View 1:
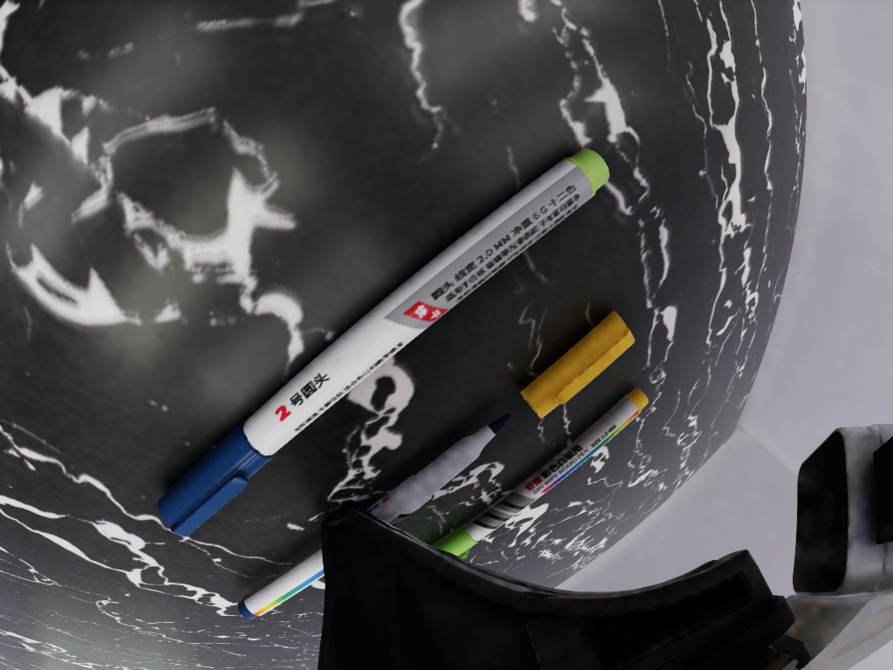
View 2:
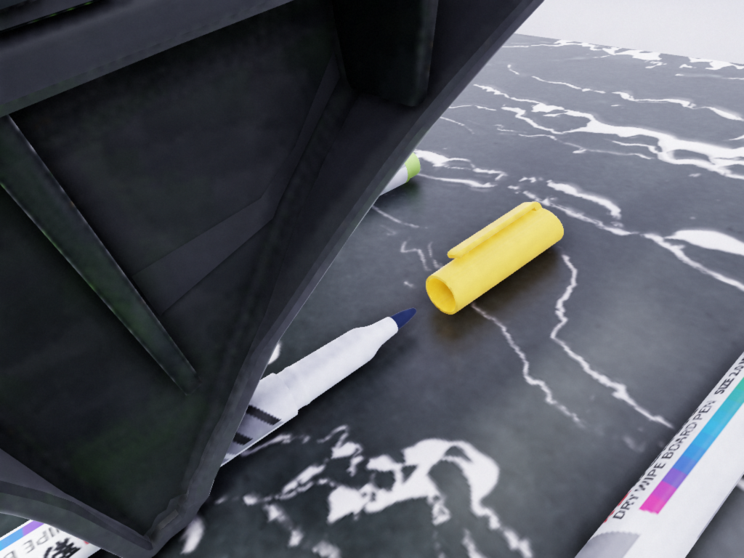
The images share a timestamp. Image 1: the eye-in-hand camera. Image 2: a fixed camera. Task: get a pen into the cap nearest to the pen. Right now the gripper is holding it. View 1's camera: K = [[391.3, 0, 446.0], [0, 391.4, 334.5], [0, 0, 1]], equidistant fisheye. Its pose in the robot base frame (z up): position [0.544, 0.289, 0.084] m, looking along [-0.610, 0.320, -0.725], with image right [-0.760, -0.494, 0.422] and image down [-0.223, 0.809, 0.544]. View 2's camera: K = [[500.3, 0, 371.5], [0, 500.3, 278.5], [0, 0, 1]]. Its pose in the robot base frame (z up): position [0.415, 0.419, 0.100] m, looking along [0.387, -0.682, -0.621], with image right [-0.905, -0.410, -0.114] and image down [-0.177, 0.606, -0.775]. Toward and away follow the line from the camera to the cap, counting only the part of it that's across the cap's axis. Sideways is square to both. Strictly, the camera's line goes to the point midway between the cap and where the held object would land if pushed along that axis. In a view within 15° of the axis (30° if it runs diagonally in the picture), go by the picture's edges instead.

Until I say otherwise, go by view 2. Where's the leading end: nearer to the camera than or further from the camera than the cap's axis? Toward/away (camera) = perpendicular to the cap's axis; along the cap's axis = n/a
further
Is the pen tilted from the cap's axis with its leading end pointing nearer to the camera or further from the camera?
further
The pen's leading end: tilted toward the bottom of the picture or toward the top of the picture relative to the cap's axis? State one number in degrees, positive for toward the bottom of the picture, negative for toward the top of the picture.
1
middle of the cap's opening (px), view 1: [530, 405]
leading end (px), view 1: [509, 414]
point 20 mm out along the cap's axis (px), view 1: [480, 444]
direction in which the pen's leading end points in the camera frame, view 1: [0.76, -0.65, 0.01]
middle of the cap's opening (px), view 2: [441, 295]
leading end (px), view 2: [415, 309]
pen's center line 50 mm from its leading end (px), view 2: [226, 430]
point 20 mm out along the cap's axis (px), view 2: [378, 338]
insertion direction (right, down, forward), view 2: [0.76, -0.47, 0.44]
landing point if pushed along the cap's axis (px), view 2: [435, 295]
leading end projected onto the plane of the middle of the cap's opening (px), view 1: [526, 400]
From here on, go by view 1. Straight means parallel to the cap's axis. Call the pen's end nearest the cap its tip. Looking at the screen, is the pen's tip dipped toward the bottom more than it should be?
No
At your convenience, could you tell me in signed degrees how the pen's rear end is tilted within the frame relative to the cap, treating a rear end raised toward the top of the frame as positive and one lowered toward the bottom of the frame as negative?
-2°
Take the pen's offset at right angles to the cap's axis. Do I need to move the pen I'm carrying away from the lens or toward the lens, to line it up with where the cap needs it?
I need to move it away from the lens.
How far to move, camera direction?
1.0 mm away from the camera.
